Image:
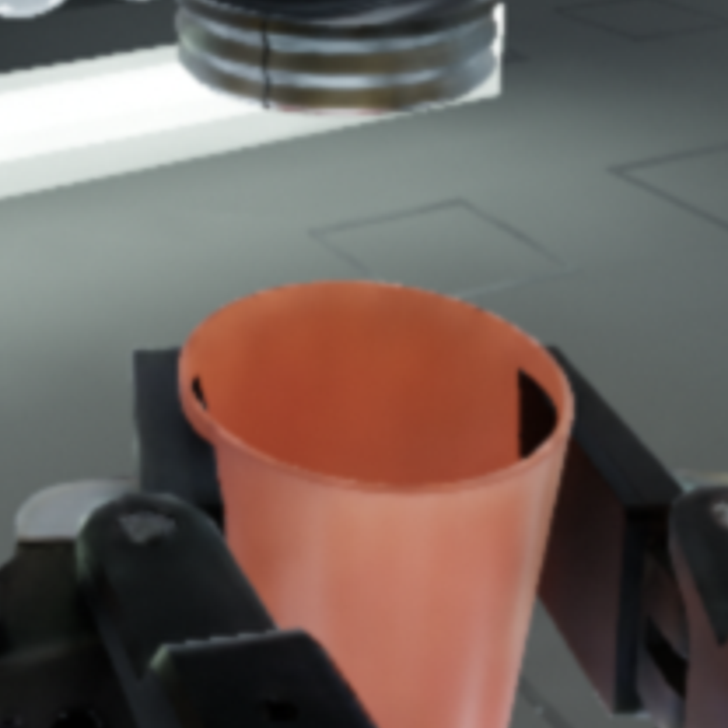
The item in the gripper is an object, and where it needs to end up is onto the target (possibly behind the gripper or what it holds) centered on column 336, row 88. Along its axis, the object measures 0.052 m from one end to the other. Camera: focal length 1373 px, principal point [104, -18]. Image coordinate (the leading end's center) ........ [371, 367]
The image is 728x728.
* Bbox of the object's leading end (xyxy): [179, 277, 573, 485]
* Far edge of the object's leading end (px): [371, 278]
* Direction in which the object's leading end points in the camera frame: [-0.01, -0.97, -0.25]
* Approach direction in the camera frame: [-0.03, -0.97, -0.25]
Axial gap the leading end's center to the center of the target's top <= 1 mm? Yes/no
No
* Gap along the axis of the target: 31.2 mm
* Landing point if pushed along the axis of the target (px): [378, 84]
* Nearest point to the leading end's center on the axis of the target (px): [332, 373]
